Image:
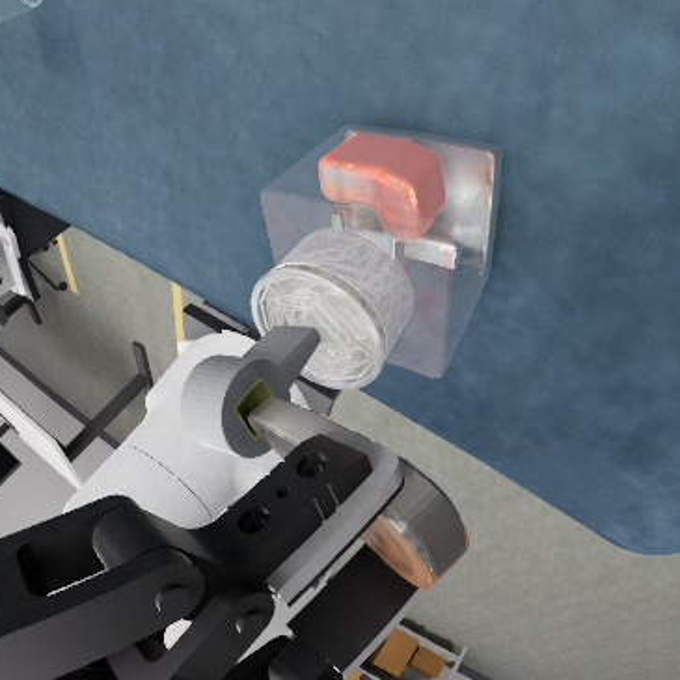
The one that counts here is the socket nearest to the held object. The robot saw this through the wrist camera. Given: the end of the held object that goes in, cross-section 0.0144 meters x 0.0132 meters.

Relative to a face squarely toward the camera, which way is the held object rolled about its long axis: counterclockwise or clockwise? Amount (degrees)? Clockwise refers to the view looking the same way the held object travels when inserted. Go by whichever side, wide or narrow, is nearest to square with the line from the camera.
Clockwise, 18 deg
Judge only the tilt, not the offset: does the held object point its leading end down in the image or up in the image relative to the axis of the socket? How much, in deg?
Up, 16 deg
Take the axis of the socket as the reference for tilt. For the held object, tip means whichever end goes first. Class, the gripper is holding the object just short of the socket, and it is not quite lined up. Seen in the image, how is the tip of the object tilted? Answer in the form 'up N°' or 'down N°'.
up 16°
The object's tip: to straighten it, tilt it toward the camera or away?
Toward, by 12°.
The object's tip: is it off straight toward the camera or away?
Away, by 12°.
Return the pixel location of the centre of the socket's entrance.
(258, 409)
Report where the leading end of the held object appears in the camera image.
(261, 409)
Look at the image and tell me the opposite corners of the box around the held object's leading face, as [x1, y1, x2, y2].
[245, 395, 275, 424]
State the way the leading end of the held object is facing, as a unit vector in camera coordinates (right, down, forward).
[-0.43, -0.29, 0.86]
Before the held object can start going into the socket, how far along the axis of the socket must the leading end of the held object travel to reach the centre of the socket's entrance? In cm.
0.3 cm
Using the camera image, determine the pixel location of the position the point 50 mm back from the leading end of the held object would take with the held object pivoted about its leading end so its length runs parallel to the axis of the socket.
(388, 435)
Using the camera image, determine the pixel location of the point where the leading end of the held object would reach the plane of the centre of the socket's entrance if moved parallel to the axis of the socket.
(254, 408)
